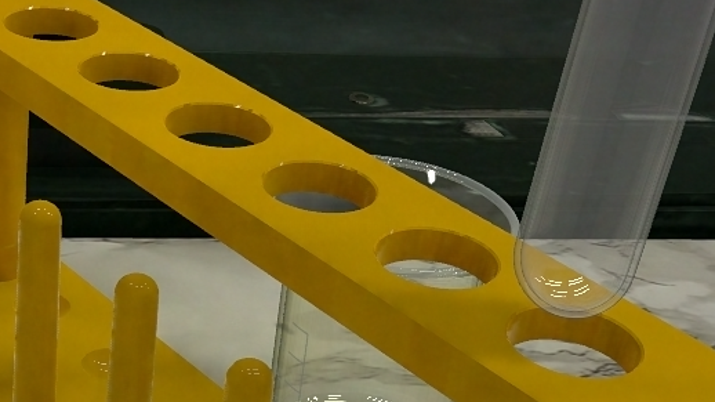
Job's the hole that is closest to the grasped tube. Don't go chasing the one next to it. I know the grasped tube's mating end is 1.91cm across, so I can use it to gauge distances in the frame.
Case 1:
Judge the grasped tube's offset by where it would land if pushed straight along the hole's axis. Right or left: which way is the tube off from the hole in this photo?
It's off to the left.
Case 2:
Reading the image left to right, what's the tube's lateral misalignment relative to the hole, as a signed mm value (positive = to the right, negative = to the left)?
-3.4 mm
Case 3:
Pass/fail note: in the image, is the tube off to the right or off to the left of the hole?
Off to the left
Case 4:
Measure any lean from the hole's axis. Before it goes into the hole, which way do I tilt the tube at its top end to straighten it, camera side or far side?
Camera side
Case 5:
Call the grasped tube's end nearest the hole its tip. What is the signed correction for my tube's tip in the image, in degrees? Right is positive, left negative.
3°
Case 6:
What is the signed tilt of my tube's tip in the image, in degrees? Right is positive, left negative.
-3°
